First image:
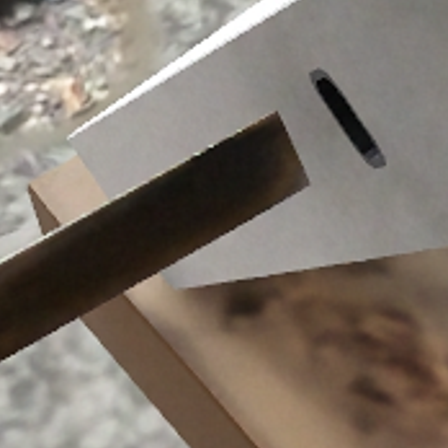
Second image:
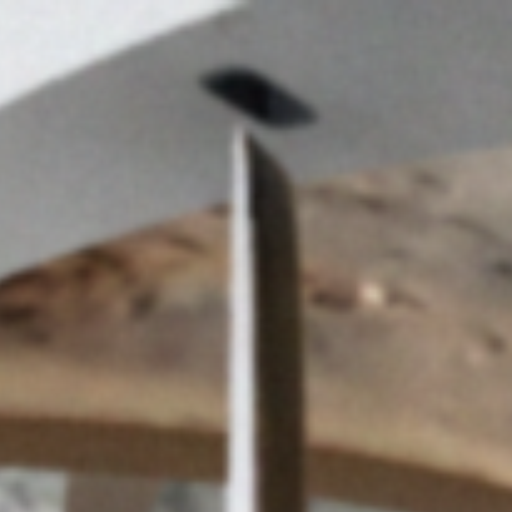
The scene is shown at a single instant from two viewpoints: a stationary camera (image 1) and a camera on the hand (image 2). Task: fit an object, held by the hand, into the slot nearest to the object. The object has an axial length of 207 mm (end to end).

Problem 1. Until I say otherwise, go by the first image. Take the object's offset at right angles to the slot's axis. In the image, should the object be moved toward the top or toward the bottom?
Bottom
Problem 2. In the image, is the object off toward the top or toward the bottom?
Top
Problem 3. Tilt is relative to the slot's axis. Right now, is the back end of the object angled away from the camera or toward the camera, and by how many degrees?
Toward the camera, 5.6 degrees
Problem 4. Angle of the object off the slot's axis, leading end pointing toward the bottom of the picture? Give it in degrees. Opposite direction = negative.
6.6
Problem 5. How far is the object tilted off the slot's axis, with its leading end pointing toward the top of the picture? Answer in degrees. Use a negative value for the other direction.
-6.6
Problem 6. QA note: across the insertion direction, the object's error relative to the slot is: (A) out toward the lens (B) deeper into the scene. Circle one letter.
A
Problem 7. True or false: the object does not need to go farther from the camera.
False
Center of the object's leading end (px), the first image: (293, 147)
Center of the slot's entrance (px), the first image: (347, 118)
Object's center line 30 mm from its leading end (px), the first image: (58, 278)
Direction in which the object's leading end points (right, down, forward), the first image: [0.83, -0.44, 0.35]
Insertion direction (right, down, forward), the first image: [0.79, -0.56, 0.27]
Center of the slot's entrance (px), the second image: (259, 99)
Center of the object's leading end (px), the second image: (265, 152)
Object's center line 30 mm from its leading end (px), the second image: (269, 419)
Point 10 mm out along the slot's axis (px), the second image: (262, 180)
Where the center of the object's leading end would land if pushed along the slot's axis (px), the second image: (262, 91)
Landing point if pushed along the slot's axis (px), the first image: (345, 109)
